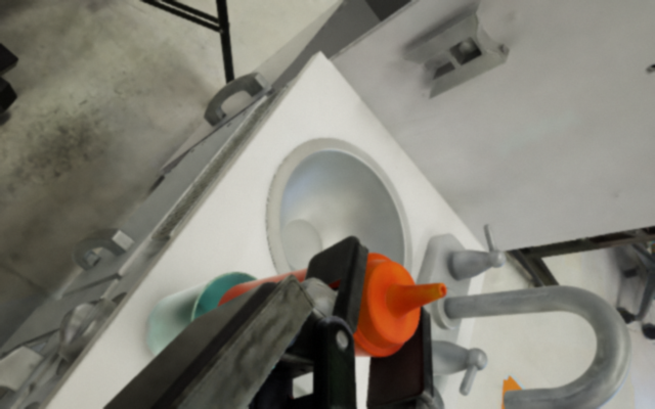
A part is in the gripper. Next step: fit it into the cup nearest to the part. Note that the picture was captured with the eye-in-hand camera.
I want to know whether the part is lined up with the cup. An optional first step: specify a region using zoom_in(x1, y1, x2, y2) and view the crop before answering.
zoom_in(130, 19, 520, 409)
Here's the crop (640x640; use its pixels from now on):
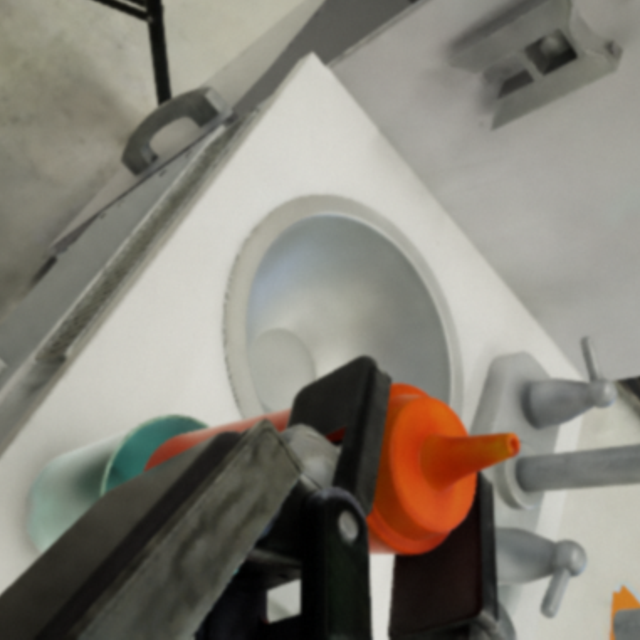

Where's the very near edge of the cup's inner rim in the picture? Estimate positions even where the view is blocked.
x=104, y=503

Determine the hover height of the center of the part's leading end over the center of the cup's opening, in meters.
0.0041 m

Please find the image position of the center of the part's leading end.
x=190, y=493

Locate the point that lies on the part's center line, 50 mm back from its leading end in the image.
x=303, y=479

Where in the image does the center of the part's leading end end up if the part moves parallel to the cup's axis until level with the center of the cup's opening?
x=183, y=493

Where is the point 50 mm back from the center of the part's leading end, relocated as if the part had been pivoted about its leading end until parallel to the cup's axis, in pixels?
x=301, y=481

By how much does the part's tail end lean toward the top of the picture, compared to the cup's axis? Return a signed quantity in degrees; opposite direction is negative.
+1

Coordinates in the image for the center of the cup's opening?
x=177, y=496

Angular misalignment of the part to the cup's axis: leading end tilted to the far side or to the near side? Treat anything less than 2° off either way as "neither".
neither

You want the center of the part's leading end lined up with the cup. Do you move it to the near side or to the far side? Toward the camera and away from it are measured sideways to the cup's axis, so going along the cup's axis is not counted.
near side

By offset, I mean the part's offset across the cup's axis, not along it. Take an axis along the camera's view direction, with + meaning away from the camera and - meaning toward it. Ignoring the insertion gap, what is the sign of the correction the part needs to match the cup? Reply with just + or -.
-
